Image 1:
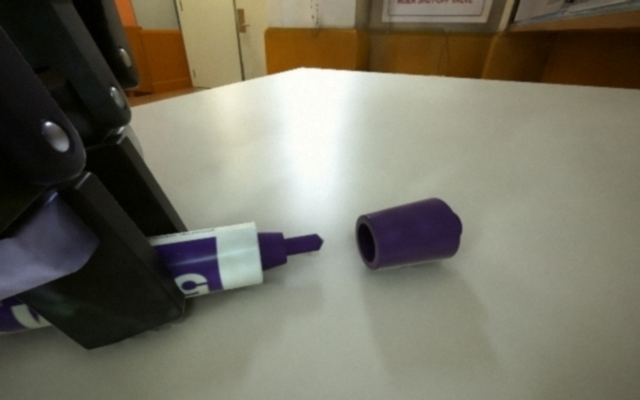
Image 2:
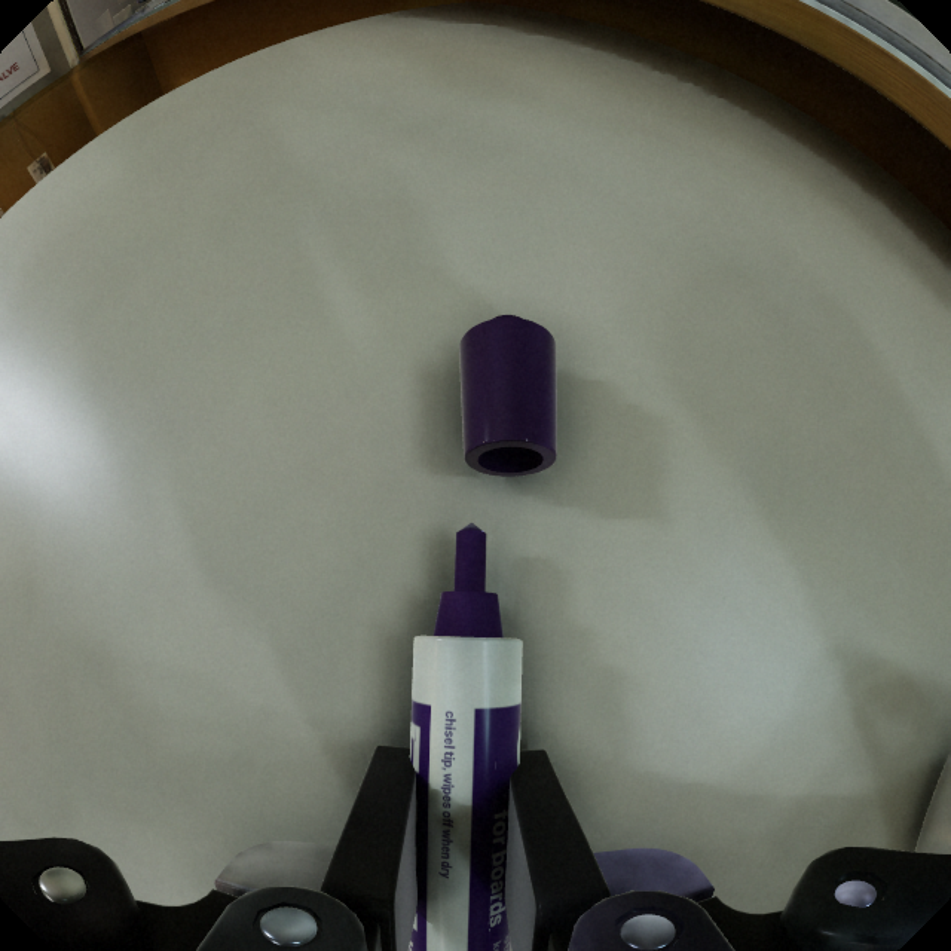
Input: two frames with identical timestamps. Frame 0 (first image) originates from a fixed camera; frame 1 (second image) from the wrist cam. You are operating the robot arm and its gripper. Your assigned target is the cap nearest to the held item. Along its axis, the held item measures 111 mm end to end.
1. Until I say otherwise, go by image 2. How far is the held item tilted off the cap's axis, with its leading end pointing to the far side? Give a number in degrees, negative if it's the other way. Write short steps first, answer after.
Leading end at [471, 522]
50 mm back along its center line: [462, 822]
If it were straight, that would be at [467, 820]
The difference has a component of 2.1 px to the near side
At about 2.35 px/mm, that's 2.1 / 2.35 = 0.9 mm
Its rear end leans asin(0.9 / 50) = 1° that way, so its leading end points to the far side
Final answer: 1
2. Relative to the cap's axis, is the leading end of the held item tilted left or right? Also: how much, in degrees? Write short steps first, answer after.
Leading end at [471, 522]
50 mm back along its center line: [462, 822]
If it were straight, that would be at [467, 820]
The difference has a component of 4.1 px left
At about 6.38 px/mm, that's 4.1 / 6.38 = 0.6 mm
Its rear end leans asin(0.6 / 50) = 1° that way, so its leading end points right
Final answer: Right, 1°
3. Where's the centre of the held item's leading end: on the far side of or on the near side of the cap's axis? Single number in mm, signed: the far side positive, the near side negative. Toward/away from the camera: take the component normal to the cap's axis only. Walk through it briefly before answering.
Image 2: leading end at [471, 522], cap at [510, 460]
Image 1: leading end at [324, 240], cap at [366, 242]
Let g be the gap along the axis, d the offset away from image 2's camera, and s the offset to the right in image 2
s ≈ -6.5 mm
In image 2 it looks 10.1 mm out along the axis: 0.92 g + 0.39 d + 0.02 s = 10.1
In image 1 it looks -3.0 mm across the axis (down is positive): 0.77 d + 0.64 s = -3.0
Solving: g = 10.5 mm, d = 1.5 mm
Final answer: 1.5
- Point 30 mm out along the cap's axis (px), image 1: [259, 264]
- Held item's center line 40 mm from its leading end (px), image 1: [177, 265]
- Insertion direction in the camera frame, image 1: [0.96, -0.15, 0.25]
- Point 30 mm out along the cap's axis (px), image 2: [512, 641]
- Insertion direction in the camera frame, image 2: [0.01, -0.93, 0.36]
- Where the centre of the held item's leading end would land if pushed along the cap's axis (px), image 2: [472, 464]
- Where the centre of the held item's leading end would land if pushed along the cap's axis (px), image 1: [356, 234]
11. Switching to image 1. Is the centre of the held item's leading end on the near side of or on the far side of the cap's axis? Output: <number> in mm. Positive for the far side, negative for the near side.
6.1
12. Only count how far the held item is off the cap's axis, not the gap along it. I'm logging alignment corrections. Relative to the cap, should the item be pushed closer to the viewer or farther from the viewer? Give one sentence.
It should be pushed closer to the viewer.
